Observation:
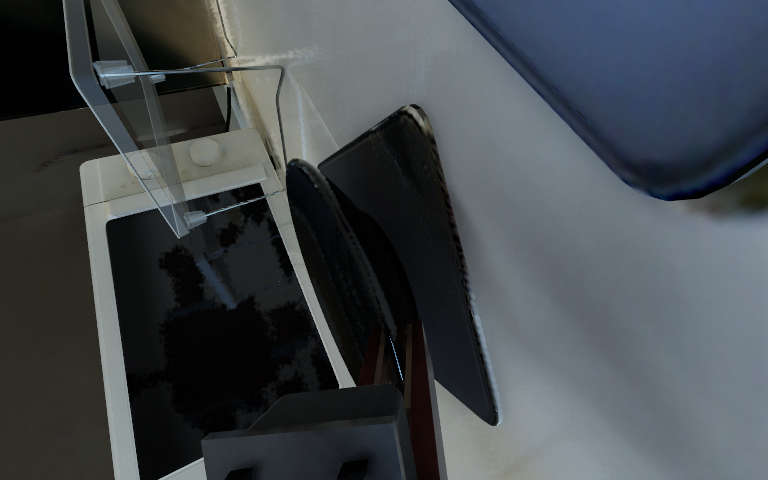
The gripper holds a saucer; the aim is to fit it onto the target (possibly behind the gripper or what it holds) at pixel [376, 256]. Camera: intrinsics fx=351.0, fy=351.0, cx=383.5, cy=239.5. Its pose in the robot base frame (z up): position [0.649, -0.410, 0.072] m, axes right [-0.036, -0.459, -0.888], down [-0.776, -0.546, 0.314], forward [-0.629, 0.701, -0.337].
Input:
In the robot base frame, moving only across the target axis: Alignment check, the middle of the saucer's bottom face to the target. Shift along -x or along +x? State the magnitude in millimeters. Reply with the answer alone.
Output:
-x, 10.3 mm

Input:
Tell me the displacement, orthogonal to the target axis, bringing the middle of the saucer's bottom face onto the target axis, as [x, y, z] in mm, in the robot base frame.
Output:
[-10.3, 29.8, 0.0]

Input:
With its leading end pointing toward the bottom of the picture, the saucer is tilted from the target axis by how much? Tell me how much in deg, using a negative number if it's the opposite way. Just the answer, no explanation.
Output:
-1

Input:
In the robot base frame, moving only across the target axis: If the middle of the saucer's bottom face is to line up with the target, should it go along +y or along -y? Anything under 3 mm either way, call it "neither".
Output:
+y

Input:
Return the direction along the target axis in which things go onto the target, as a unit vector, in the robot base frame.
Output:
[0.00, 0.00, -1.00]

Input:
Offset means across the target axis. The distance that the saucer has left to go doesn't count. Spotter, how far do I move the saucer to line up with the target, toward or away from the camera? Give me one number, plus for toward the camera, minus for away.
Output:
-28.1 mm

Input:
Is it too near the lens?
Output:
Yes
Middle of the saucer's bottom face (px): (380, 280)
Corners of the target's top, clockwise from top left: (314, 165), (416, 94), (502, 439), (361, 318)
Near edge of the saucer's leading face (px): (406, 273)
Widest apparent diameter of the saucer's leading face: 152 px
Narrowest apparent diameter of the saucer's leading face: 45 px
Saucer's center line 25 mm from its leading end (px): (339, 297)
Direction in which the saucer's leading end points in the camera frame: [0.88, -0.33, 0.34]
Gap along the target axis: 12.1 mm
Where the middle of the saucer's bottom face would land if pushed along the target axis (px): (398, 272)
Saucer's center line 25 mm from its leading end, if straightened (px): (339, 296)
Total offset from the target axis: 31.5 mm
